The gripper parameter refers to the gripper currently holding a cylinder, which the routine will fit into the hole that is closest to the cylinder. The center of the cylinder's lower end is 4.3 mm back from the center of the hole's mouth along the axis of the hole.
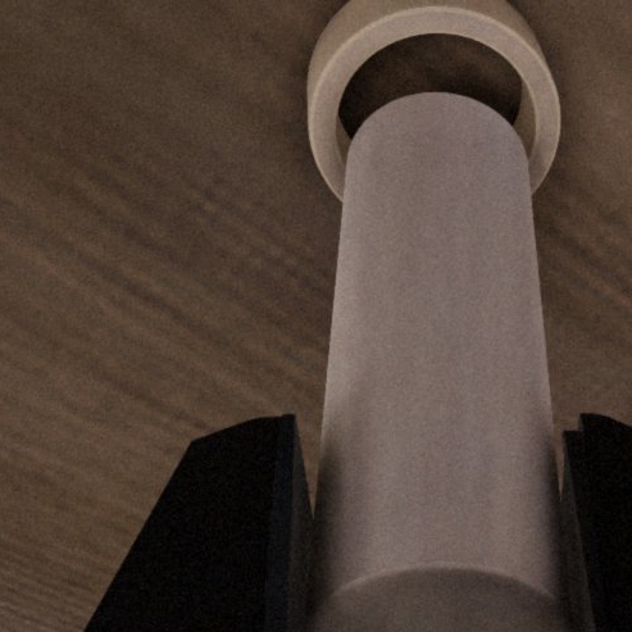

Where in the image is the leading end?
(438, 171)

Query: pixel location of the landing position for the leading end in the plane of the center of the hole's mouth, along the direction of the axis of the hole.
(435, 159)

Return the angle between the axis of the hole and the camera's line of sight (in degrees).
27 degrees

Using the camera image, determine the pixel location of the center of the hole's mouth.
(438, 132)

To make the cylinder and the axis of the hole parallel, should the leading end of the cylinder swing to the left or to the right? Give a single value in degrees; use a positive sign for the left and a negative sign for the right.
6

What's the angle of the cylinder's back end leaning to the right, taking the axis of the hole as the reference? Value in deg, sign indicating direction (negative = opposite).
-6

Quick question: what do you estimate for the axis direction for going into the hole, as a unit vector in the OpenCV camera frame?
[-0.19, -0.63, 0.75]

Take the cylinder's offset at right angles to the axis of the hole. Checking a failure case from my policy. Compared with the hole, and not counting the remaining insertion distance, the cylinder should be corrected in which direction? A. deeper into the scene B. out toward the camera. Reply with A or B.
B

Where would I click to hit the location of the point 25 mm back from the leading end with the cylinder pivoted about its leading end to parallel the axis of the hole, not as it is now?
(455, 253)

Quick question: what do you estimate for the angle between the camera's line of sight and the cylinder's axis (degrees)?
34 degrees

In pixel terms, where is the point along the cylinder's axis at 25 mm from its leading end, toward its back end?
(439, 268)

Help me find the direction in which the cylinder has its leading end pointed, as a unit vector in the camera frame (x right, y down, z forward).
[-0.09, -0.71, 0.69]

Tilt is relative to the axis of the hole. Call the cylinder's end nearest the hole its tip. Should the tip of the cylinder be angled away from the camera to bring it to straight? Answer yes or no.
yes

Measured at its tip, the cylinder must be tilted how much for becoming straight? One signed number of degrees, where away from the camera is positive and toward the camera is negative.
+5°
